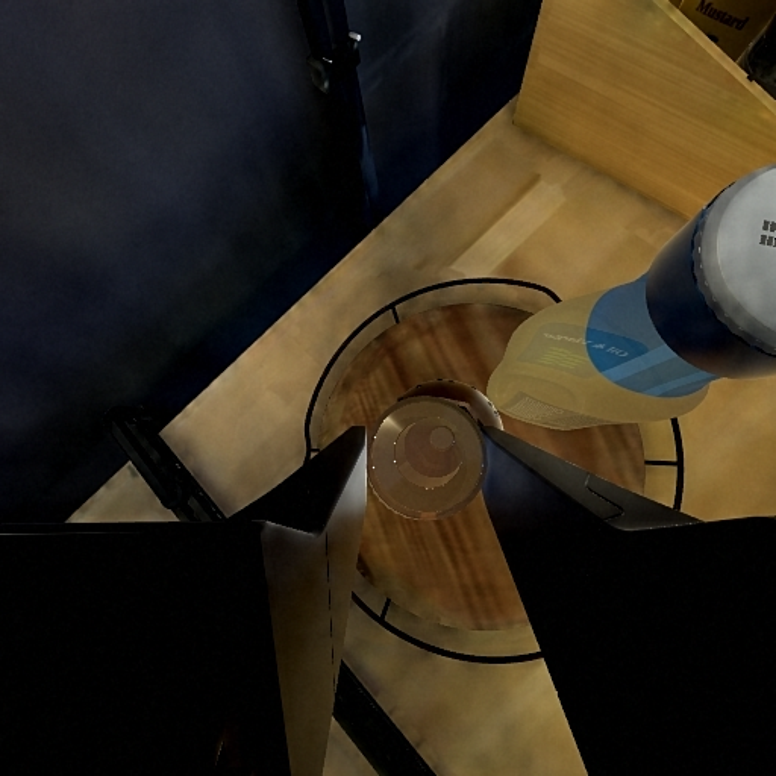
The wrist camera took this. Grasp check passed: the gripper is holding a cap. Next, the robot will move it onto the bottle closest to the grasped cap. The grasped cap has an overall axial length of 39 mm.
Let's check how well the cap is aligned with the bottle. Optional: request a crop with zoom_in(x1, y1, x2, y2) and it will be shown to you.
zoom_in(280, 340, 530, 590)
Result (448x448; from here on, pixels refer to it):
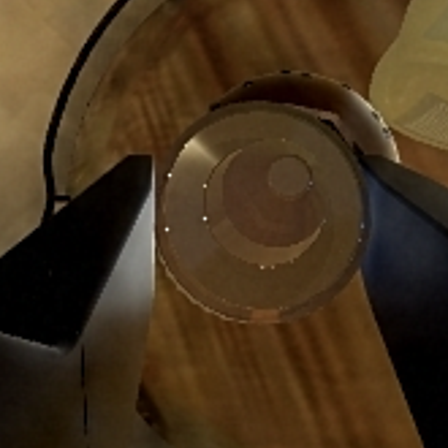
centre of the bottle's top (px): [297, 170]
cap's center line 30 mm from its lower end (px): [277, 189]
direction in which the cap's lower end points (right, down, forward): [-0.03, 0.30, 0.95]
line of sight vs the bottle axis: 3°
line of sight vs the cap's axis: 9°
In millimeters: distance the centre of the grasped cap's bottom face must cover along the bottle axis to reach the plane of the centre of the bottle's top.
Unclear when looking along the axis: probably 9 to 23 mm. A side view would help.
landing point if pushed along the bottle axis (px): [252, 218]
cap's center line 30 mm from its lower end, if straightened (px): [243, 226]
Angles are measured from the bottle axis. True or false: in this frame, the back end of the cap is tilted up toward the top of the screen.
True
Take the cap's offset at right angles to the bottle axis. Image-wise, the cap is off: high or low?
Low
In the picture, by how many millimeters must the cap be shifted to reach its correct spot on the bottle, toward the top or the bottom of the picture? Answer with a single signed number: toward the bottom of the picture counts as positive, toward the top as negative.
-8.6 mm
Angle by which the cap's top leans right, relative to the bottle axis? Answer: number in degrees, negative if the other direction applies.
+8
